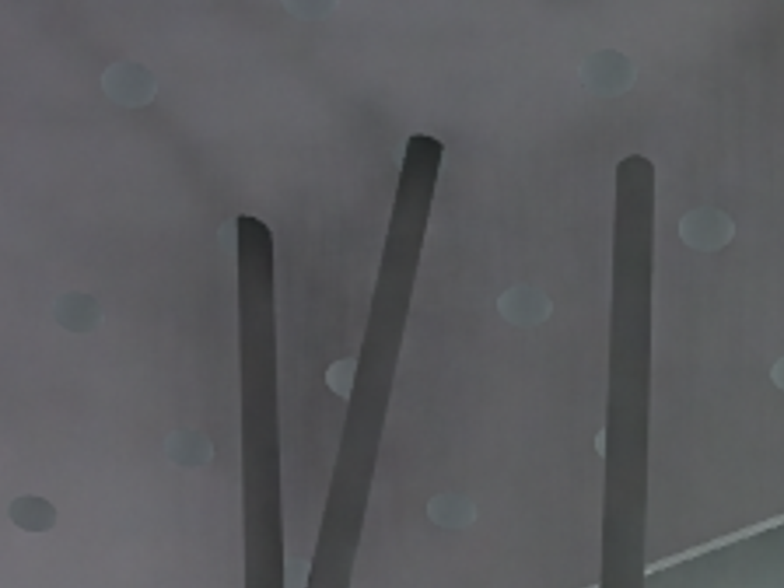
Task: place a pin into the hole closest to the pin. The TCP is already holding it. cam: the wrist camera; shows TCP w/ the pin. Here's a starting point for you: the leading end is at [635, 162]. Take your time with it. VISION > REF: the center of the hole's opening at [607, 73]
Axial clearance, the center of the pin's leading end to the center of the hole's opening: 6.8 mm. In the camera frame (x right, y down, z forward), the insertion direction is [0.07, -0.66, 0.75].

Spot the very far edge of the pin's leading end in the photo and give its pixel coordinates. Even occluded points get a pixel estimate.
[634, 177]
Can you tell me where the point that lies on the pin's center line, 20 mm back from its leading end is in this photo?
[625, 488]
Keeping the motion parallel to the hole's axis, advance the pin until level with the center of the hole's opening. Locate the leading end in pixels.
[641, 74]
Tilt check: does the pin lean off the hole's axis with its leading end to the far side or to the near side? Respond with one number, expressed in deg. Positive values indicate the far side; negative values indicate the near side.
-2.8
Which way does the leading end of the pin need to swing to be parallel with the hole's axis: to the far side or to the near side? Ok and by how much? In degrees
Far side, 2.8 degrees
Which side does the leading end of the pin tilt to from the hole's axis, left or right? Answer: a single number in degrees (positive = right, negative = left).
-1.3
